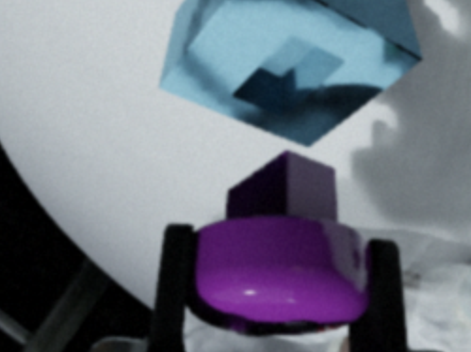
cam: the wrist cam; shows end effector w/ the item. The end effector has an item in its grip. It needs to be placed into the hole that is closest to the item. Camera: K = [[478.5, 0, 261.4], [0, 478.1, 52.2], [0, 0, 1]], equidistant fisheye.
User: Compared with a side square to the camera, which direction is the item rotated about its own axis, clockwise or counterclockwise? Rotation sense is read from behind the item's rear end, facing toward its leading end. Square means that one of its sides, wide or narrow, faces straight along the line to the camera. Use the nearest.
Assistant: clockwise

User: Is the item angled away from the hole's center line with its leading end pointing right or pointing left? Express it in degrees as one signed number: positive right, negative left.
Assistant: 0

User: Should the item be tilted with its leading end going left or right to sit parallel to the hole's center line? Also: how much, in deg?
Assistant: 0 deg

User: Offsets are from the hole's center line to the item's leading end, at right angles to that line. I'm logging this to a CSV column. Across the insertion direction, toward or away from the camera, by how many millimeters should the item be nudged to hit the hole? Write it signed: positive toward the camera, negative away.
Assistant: 10.3

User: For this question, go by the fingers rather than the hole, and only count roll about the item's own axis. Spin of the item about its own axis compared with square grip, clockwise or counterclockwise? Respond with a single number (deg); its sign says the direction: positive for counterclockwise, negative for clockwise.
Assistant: -24

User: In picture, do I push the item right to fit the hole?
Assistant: Yes

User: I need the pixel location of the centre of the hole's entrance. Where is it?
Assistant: x=286, y=79

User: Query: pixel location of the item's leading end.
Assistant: x=278, y=179

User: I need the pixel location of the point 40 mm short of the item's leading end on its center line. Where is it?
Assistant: x=276, y=328

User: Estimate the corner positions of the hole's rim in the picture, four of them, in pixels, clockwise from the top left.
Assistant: x=290, y=33, x=346, y=61, x=282, y=117, x=230, y=95

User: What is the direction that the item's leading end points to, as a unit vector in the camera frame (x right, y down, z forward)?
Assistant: [0.03, -0.72, 0.69]

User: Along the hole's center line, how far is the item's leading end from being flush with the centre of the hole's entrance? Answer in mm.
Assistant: 26.4 mm

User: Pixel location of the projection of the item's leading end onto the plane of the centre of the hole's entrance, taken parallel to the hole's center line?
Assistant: x=279, y=102

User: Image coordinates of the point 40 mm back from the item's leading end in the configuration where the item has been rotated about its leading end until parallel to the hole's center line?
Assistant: x=277, y=327

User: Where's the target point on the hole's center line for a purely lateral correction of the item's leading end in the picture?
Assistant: x=287, y=159
